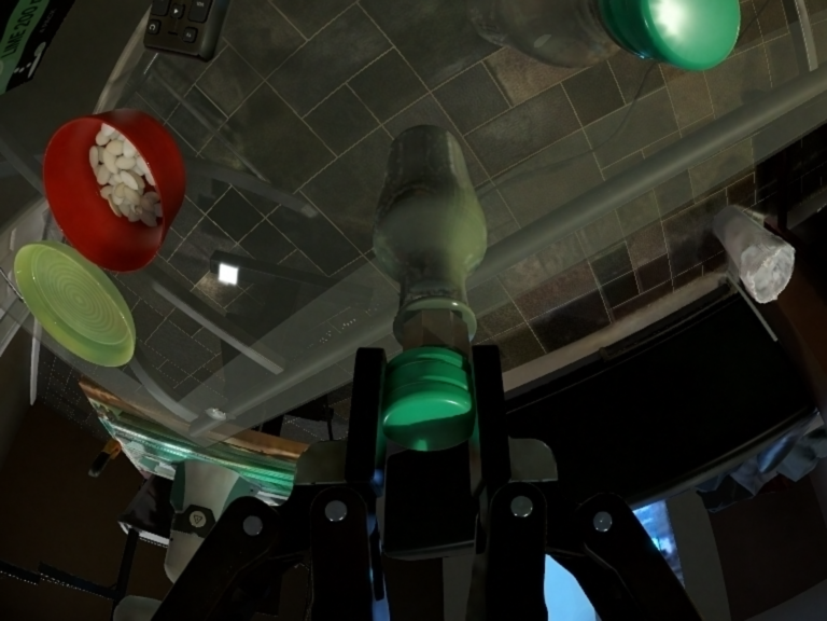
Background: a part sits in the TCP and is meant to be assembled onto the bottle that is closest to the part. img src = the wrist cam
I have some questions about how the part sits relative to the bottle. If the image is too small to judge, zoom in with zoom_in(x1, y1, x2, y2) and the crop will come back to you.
zoom_in(370, 320, 510, 460)
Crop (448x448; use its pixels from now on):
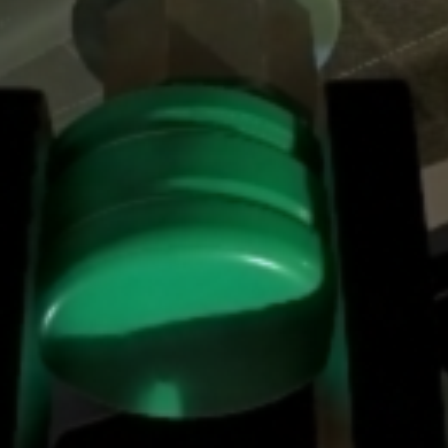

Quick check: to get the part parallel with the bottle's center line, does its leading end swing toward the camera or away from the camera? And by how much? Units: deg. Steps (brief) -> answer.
If it were straight, the part would be seen about 54° from end-on
It's seen about 49° from end-on
Its back end leans 54 - 49 = 5° toward the camera, so its leading end points away from the camera
Answer: toward, 5 degrees
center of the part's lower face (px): (185, 187)
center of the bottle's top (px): (211, 148)
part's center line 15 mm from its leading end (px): (188, 327)
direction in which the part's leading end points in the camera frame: [0.01, -0.62, 0.78]
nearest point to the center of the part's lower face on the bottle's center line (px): (213, 184)
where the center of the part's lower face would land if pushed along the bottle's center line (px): (184, 151)
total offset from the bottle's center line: 2.5 mm
